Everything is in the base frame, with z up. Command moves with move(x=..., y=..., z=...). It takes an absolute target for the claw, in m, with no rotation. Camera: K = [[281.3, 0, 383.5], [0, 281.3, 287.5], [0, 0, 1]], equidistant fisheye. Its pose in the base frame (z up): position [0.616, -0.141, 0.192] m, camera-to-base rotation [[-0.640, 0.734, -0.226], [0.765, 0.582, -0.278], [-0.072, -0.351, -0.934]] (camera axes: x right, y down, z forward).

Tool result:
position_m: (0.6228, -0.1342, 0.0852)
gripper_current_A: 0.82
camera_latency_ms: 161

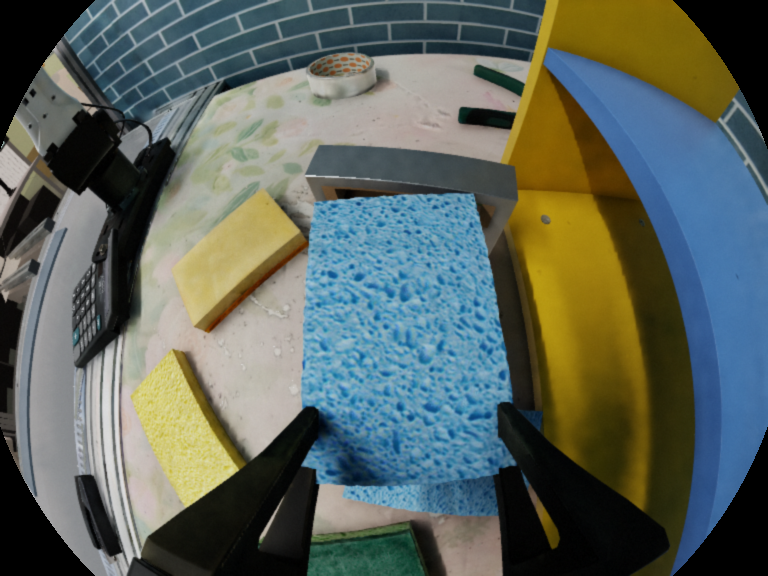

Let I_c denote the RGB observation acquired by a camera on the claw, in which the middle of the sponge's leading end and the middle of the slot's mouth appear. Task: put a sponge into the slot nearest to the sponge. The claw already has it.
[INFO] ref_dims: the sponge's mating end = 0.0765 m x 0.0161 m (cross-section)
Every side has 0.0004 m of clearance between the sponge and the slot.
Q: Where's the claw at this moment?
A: (0.6228, -0.1342, 0.0852)
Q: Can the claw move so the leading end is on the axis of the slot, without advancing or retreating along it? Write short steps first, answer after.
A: Now at (0.6228, -0.1342, 0.0852)
Move by (-0.0023, 0.0042, -0.0100)
x: 0.6228 - 0.0023 = 0.6205
y: -0.1342 + 0.0042 = -0.1300
z: 0.0852 - 0.0100 = 0.0752
Final answer: move(x=0.6205, y=-0.1300, z=0.0752)
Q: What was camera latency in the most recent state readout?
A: 161 ms
